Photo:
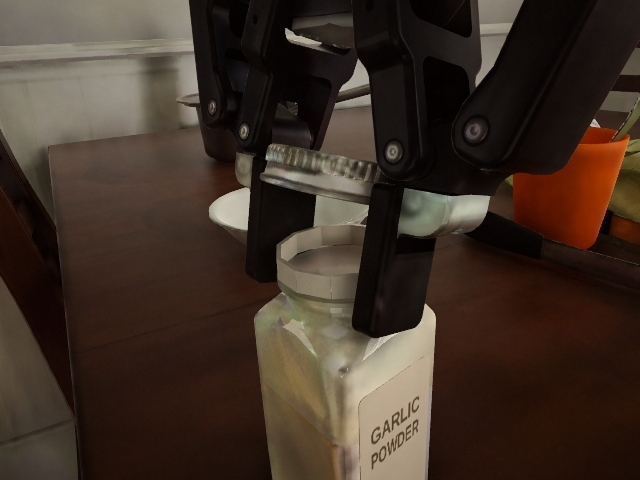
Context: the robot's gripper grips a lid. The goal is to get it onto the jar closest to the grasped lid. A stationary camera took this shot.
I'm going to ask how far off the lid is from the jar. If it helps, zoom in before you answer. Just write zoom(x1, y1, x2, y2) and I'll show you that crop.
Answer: zoom(200, 110, 430, 340)
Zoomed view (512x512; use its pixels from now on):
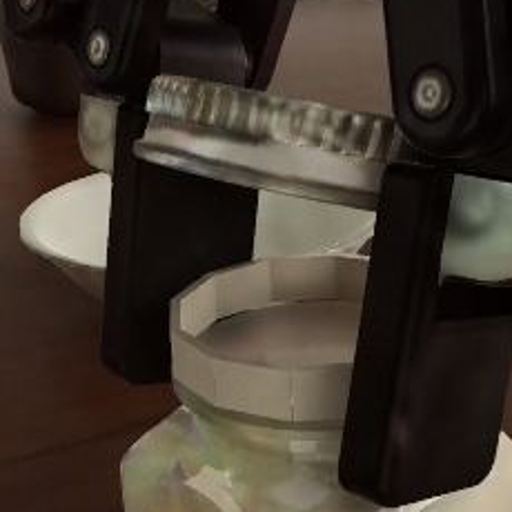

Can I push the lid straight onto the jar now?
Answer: No. Swing the lid's back end 13 deg left and 13 deg toward the camera, pivoting on its leading end. Then guide it straight on.

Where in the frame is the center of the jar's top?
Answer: x=315, y=304

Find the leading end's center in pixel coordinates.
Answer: x=310, y=188

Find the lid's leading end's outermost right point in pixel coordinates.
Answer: x=487, y=223

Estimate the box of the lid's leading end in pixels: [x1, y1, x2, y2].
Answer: [132, 152, 487, 228]

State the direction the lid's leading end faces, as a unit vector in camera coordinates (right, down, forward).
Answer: [-0.19, 0.97, 0.17]

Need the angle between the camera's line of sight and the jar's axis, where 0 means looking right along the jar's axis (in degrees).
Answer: 67 deg

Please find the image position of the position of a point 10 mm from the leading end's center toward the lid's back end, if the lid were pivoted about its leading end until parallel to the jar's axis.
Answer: x=308, y=108

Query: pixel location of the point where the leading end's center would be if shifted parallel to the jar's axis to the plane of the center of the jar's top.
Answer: x=314, y=304

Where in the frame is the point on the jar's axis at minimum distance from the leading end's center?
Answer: x=312, y=188
